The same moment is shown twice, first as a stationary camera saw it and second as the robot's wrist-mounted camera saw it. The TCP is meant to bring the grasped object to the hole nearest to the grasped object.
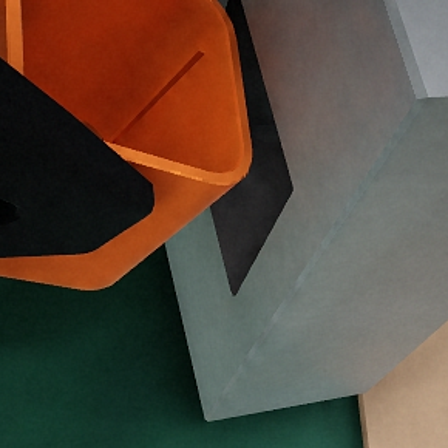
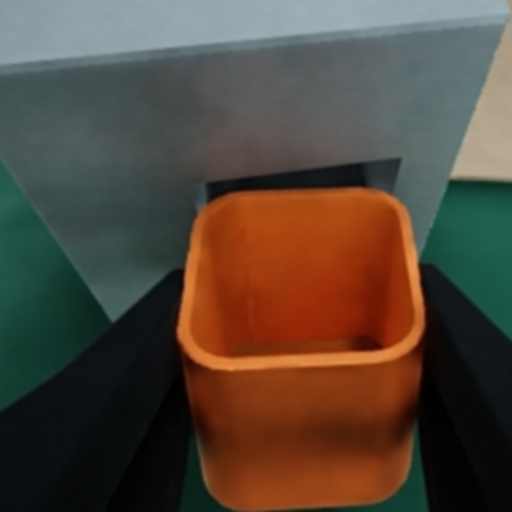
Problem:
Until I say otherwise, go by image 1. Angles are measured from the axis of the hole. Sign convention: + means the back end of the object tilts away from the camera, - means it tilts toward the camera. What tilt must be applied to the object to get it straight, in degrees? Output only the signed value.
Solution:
+17

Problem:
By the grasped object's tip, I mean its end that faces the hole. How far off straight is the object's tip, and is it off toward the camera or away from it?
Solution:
17°, away from the camera

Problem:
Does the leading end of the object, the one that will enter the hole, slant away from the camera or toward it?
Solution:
away

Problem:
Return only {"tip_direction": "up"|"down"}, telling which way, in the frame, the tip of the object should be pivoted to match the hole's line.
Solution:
{"tip_direction": "up"}
